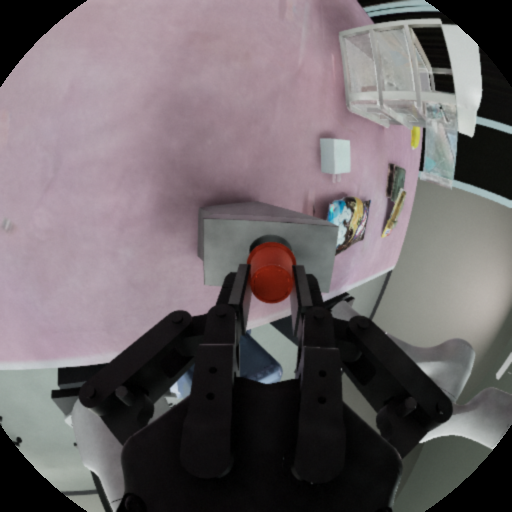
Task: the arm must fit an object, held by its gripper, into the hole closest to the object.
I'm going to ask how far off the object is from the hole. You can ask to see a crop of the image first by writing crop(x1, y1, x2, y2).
crop(220, 200, 320, 300)
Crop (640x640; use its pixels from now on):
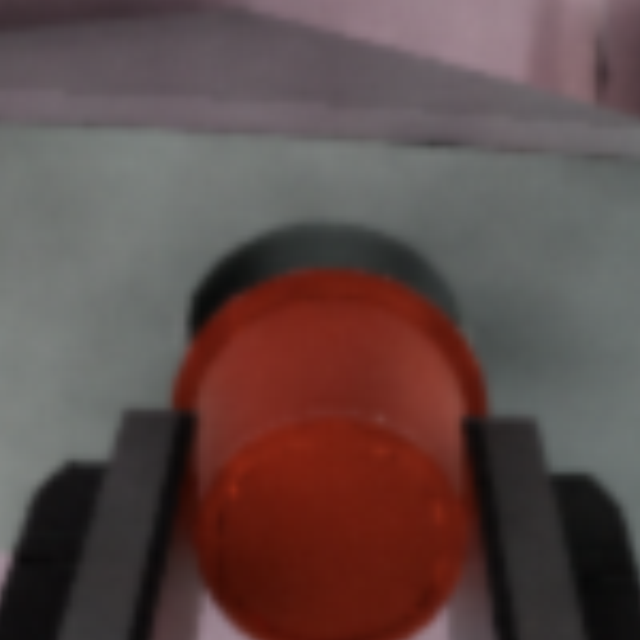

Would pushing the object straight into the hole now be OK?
Yes. It's lined up and straight, so slide it straight in.
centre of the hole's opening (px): [323, 370]
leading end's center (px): [329, 420]
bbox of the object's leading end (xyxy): [171, 266, 486, 562]
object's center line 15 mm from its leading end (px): [330, 479]
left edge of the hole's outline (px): [173, 372]
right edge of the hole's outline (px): [474, 367]
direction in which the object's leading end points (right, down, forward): [0.07, -0.31, 0.95]
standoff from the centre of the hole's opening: 15.9 mm
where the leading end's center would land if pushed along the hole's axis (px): [328, 372]
